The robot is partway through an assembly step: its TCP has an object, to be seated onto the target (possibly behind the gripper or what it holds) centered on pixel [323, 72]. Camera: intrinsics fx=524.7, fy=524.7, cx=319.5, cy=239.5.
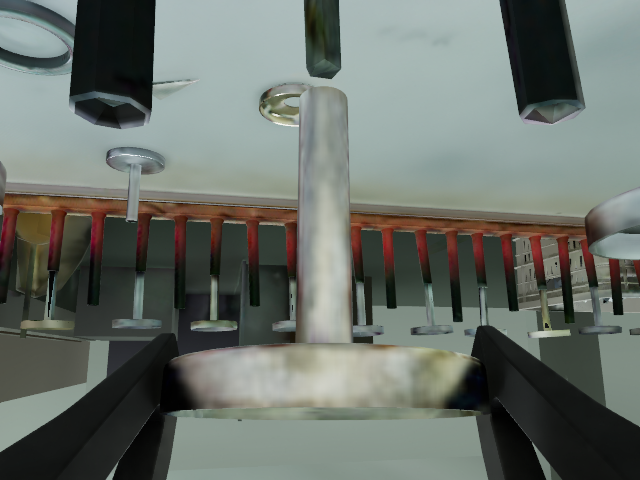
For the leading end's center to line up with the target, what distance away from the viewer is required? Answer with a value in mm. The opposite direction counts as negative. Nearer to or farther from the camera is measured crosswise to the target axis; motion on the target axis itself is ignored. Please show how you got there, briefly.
Leading end at (323,101), target at (323,72)
Gap along the axis ≈ 7.0 mm
Pushed straight on, it lands at (323,76)
Its miss has a component of 4.4 px away from the viewer
Scale that way ≈ 2.05 px/mm
Offset = 4.4 / 2.05 = 2.1 mm
So: -2.1
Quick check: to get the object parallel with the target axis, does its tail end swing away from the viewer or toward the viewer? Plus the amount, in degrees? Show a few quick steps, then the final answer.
If it were straight, the object would be seen about 63° from end-on
It's seen about 55° from end-on
Its tail end leans 63 - 55 = 8° toward the viewer, so its leading end points away from the viewer
So: Away, 8 degrees
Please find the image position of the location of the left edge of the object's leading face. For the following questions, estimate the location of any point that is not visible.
(299,101)
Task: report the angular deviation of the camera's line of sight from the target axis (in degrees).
60 degrees
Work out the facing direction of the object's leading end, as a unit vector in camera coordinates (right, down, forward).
[0.00, -0.94, 0.35]
